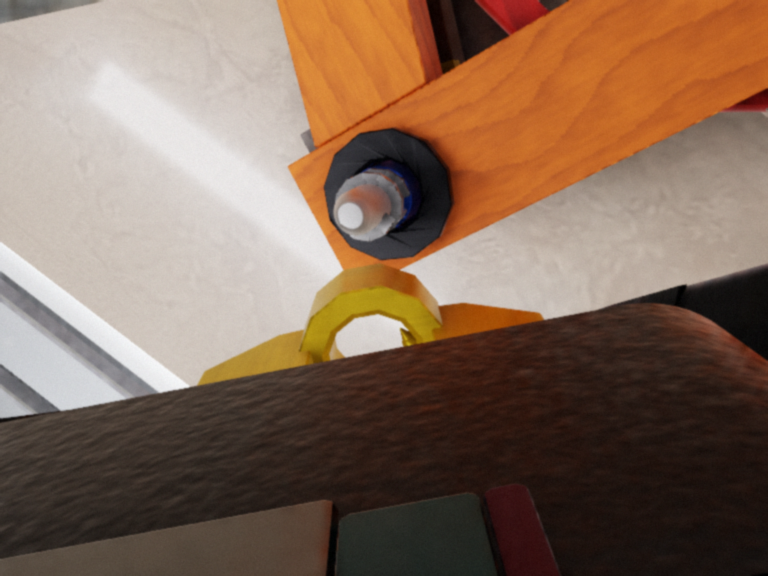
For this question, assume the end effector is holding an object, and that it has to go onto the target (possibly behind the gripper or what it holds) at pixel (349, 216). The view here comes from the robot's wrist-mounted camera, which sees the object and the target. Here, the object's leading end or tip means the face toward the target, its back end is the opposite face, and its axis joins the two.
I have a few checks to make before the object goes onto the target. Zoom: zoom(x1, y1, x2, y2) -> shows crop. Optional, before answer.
zoom(200, 110, 510, 420)
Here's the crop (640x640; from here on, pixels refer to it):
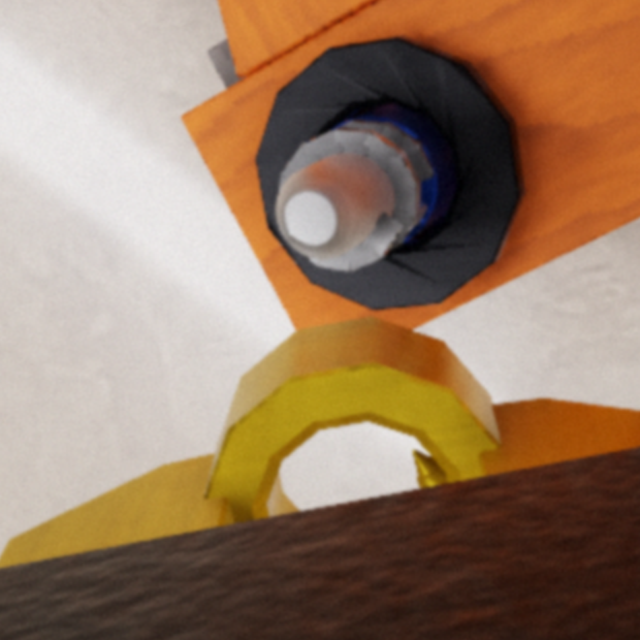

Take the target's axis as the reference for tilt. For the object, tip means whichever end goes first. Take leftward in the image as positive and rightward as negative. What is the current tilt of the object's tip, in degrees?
16°

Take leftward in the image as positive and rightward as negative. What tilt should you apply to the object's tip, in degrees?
-16°

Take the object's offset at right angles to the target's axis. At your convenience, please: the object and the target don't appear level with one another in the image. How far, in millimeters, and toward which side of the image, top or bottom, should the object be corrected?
Toward the top, 17.1 mm

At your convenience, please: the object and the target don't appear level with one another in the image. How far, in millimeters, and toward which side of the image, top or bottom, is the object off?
Toward the bottom, 17.1 mm

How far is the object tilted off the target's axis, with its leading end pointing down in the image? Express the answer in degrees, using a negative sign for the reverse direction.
-1
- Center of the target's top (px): [309, 219]
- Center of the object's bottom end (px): [360, 452]
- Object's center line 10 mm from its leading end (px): [360, 496]
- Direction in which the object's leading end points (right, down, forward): [-0.01, -0.27, 0.96]
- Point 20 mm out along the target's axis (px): [224, 265]
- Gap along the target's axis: 0.0087 m
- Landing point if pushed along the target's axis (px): [388, 422]
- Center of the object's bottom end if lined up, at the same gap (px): [275, 237]
